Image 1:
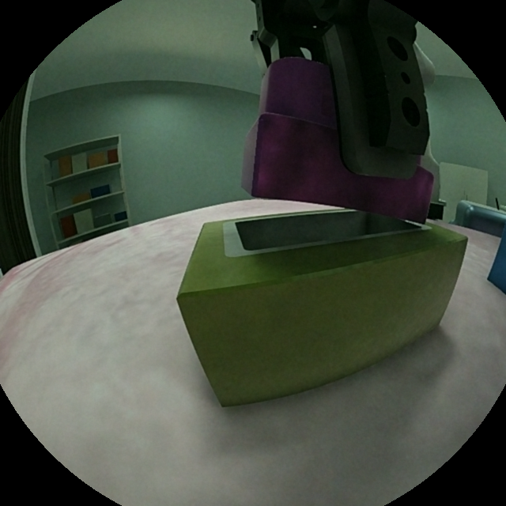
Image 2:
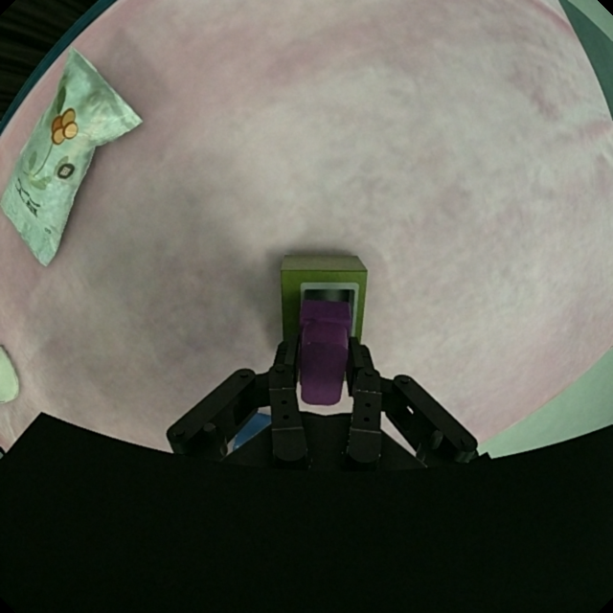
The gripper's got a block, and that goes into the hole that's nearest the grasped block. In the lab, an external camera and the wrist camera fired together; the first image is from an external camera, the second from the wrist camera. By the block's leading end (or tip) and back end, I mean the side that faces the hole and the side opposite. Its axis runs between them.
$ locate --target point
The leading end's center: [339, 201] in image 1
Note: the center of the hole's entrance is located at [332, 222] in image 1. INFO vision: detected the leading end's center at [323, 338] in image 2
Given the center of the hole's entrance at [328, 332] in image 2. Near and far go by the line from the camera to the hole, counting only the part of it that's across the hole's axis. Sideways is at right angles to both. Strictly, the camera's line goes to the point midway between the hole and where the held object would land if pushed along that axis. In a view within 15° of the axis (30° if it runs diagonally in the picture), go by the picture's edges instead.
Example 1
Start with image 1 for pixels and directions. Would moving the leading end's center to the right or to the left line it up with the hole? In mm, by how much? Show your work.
Leading end at [339, 201], hole at [332, 222]
Gap along the axis ≈ 7.7 mm
Pushed straight in, it lands at [339, 224]
Its miss has a component of 7.4 px to the right
Scale that way ≈ 2.81 px/mm
Offset = 7.4 / 2.81 = 2.6 mm
Answer: 2.6 mm left
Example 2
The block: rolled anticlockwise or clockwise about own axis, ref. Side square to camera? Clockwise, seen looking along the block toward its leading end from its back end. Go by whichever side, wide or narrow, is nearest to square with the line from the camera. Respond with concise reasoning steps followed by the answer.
Across its leading end, its midline runs from [244, 190] to [398, 214]
Square to the camera, that would run from [254, 186] to [423, 225]
So it's rolled about 34° anticlockwise
Answer: Anticlockwise
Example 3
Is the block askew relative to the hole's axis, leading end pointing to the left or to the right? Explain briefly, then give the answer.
Leading end at [339, 201]
10 mm back along its center line: [344, 172]
If it were straight, that would be at [339, 171]
The difference has a component of 5.3 px to the right
At about 3.01 px/mm, that's 5.3 / 3.01 = 1.8 mm
Its back end leans asin(1.8 / 10) = 10° that way, so its leading end points to the left
Answer: Left
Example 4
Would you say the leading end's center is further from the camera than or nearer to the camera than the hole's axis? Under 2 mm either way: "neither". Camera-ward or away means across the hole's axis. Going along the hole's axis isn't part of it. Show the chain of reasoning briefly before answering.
Image 1: leading end at [339, 201], hole at [332, 222]
Image 2: leading end at [323, 338], hole at [328, 332]
Let g be the gap along the axis, d the offset away from image 1's camera, and s the offset to the right in image 1
s ≈ 2.6 mm
In image 1 it looks 6.9 mm out along the axis: 0.98 g + 0.22 d = 6.9
In image 2 it looks -4.0 mm across the axis (right is positive): 0.74 d - 0.68 s = -4.0
Solving: g = 7.7 mm, d = -3.0 mm
Answer: Nearer
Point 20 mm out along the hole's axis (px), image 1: [331, 165]
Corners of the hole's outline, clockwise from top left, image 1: [234, 222], [368, 210], [423, 227], [244, 251]
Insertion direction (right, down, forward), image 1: [0.09, 0.93, 0.36]
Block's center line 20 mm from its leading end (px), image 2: [322, 358]
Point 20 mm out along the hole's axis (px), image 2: [330, 346]
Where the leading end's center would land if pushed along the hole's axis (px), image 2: [322, 332]
